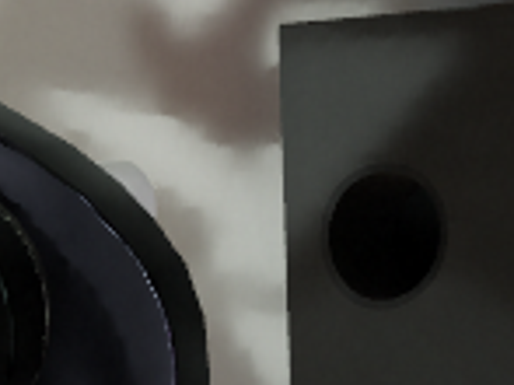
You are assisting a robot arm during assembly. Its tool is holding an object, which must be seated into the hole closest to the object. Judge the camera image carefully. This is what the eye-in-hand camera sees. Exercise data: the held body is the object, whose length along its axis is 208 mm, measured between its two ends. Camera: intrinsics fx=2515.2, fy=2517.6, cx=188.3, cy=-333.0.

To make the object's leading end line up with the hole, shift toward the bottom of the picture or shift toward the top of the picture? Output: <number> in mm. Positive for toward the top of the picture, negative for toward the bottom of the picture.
0

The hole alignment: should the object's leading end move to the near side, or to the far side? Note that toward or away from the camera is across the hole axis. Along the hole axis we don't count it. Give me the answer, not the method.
near side

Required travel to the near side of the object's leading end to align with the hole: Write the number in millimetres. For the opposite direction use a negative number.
10

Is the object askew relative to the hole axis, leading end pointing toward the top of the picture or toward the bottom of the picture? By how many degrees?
up, 8 deg

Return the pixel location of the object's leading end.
(118, 211)

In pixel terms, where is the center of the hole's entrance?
(384, 236)

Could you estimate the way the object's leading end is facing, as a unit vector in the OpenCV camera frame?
[0.59, 0.09, 0.80]

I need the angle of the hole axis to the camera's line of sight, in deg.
24 deg

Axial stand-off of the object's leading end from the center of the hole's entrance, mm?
29 mm

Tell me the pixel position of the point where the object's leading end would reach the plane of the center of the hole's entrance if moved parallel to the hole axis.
(283, 225)

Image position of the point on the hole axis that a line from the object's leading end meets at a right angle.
(228, 222)
